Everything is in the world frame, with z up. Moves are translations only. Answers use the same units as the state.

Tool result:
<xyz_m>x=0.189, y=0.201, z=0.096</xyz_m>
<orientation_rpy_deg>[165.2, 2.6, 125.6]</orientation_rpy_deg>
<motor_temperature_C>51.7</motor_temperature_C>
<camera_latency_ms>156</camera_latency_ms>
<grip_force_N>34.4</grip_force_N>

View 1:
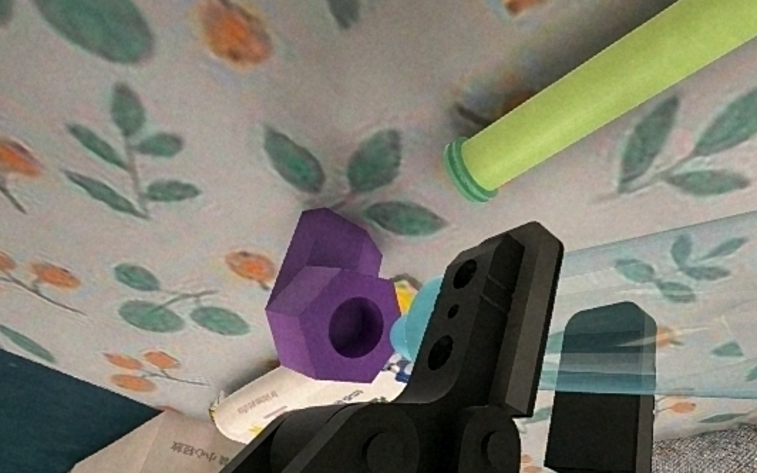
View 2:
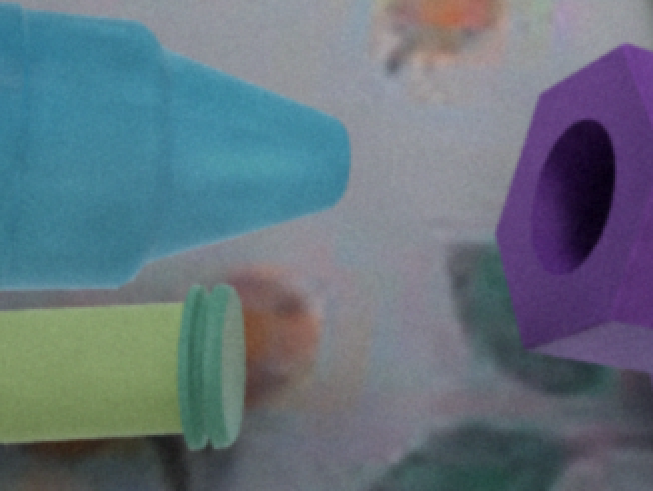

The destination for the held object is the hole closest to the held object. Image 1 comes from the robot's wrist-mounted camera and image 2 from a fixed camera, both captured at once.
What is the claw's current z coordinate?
0.096
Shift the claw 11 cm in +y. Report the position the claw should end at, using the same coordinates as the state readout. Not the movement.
x=0.189, y=0.311, z=0.096
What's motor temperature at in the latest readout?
51.7 C
